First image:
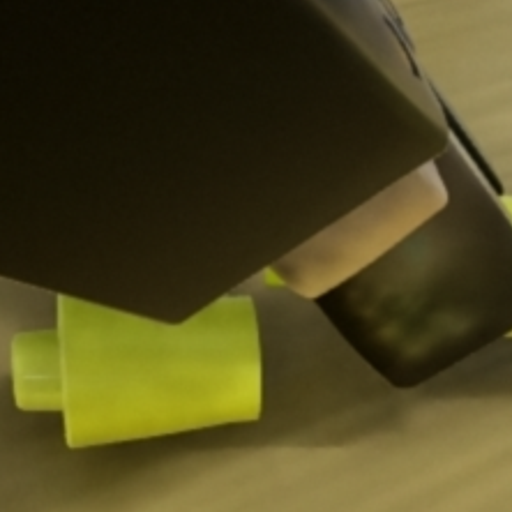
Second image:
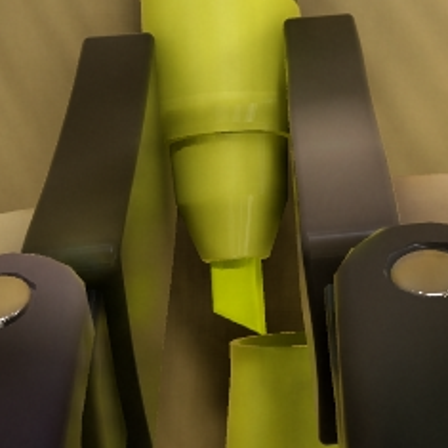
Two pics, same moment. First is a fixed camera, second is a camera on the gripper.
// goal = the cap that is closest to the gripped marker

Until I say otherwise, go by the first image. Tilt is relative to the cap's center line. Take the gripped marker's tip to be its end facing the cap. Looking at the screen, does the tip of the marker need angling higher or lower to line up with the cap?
Lower

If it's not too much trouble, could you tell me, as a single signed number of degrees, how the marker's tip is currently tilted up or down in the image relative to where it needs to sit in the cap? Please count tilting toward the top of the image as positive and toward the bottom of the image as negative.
+3°

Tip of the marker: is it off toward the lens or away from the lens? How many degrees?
Toward the lens, 3°

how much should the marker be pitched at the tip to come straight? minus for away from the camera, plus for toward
-3°

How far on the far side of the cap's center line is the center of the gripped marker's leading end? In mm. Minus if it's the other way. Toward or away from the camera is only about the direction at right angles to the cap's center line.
-3

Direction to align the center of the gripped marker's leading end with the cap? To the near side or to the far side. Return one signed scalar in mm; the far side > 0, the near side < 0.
3
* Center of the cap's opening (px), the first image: (252, 358)
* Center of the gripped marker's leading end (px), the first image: (264, 268)
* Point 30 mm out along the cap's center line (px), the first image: (495, 343)
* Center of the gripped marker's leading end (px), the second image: (249, 334)
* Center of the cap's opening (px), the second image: (297, 338)
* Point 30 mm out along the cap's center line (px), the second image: (280, 67)
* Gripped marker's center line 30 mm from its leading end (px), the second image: (231, 45)
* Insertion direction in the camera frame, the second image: [0.06, 0.99, -0.13]
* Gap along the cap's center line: 2 mm
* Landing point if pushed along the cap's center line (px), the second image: (250, 352)
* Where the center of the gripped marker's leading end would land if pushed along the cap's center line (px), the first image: (250, 269)

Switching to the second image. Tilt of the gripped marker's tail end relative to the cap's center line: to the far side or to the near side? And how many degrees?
Far side, 5°

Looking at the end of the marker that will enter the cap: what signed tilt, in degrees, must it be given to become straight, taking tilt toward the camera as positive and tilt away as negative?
-5°
